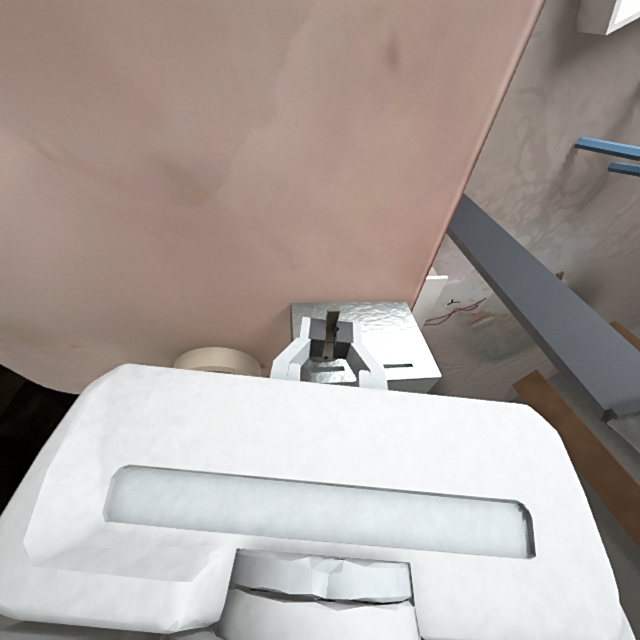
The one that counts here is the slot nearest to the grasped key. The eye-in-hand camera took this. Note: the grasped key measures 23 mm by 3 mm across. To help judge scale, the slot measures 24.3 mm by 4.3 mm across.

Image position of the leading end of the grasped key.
(323, 360)
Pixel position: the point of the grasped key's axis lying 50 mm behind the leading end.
(332, 314)
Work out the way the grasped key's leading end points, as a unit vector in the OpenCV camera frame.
[-0.09, 0.65, 0.75]
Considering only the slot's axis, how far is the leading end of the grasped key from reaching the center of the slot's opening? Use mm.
2 mm
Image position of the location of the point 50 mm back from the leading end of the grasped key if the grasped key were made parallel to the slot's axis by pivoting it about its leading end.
(334, 314)
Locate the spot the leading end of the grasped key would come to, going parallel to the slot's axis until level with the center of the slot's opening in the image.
(323, 362)
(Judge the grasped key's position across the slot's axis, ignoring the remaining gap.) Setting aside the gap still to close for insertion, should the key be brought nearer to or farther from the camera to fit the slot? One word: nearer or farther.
nearer
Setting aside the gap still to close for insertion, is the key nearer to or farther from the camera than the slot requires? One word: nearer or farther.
farther
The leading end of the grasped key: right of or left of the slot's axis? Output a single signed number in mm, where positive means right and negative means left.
-4
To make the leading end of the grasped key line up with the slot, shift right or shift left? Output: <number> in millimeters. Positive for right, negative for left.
+4
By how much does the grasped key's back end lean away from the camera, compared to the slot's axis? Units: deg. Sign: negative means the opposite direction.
-1
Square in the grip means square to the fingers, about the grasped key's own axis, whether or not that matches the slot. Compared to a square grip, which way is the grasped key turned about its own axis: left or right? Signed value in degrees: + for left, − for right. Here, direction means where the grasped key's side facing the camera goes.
-11
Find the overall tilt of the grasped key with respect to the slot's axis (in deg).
1 deg
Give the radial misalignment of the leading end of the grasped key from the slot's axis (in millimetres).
7 mm
